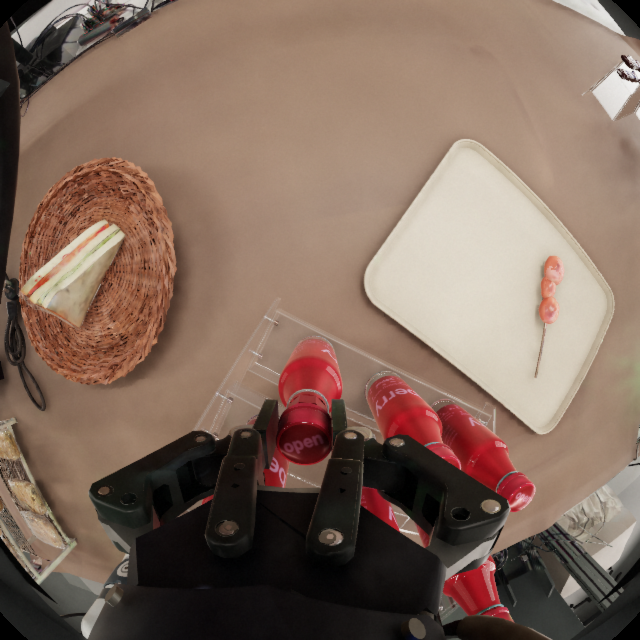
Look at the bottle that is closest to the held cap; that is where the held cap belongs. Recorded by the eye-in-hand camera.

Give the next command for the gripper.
Swing the held cap's rear end 7° toward the camera, pivoting on its leading end. Then slide it straight on.
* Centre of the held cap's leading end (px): (305,426)
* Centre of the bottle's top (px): (306,421)
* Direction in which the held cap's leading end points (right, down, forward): [0.00, -0.20, 0.98]
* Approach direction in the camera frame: [0.01, -0.07, 1.00]
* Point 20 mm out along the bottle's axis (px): (303,437)
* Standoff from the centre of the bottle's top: 5.7 mm
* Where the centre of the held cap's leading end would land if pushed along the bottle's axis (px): (306,422)
